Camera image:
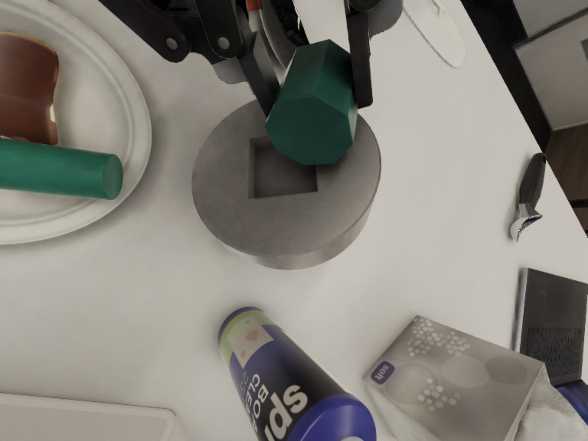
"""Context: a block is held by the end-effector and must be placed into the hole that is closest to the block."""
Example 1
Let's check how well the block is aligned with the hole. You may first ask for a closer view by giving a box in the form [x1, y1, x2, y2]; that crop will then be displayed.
[150, 0, 460, 310]
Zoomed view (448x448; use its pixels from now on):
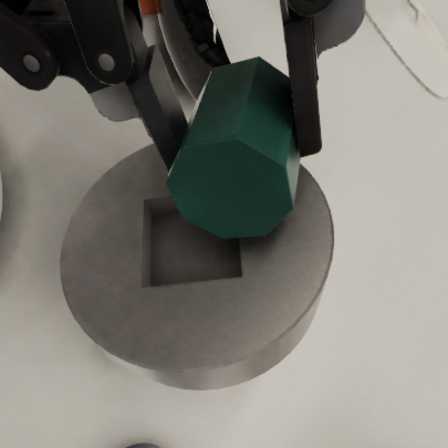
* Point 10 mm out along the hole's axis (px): [184, 220]
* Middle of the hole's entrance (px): [189, 235]
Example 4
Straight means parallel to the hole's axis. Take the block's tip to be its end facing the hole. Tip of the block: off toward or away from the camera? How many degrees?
Toward, 12°
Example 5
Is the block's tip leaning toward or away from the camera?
It's leaning toward the camera.
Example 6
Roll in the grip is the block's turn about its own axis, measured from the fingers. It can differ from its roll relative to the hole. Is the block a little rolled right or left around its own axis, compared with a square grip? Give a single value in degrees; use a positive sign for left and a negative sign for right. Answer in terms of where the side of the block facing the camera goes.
+11
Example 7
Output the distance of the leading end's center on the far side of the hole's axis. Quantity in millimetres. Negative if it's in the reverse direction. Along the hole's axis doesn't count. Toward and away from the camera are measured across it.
+6.2
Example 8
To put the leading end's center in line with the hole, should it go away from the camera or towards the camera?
Towards
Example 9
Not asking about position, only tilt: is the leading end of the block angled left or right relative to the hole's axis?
Right
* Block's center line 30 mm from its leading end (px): [230, 123]
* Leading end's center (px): [251, 197]
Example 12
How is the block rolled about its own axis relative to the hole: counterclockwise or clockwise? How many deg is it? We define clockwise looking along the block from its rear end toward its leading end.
Clockwise, 13°
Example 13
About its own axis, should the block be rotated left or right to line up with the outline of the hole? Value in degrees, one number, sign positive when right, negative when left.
+13
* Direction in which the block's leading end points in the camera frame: [0.32, 0.50, 0.80]
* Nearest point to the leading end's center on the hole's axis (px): [186, 226]
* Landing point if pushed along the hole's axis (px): [252, 208]
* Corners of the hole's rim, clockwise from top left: [143, 199], [234, 186], [242, 276], [141, 287]
